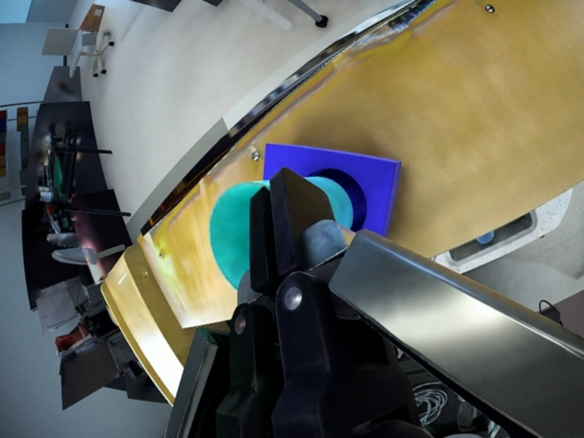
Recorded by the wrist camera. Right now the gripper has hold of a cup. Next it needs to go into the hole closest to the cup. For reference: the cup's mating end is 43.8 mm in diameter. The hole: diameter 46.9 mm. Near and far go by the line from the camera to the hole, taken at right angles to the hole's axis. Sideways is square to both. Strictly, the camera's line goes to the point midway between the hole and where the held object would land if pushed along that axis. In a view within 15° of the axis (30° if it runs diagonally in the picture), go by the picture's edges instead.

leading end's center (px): [319, 212]
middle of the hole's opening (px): [329, 206]
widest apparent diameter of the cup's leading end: 71 px
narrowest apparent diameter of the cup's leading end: 63 px
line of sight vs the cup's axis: 26 deg
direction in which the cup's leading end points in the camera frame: [0.49, -0.23, 0.84]
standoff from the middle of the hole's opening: 7.5 mm
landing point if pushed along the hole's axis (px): [324, 209]

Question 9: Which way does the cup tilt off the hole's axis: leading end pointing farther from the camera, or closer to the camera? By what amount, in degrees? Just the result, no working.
0 deg

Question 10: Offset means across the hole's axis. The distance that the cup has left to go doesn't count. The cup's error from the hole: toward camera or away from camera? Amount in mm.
Away from camera, 3.7 mm.

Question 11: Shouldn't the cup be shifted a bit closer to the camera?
Yes
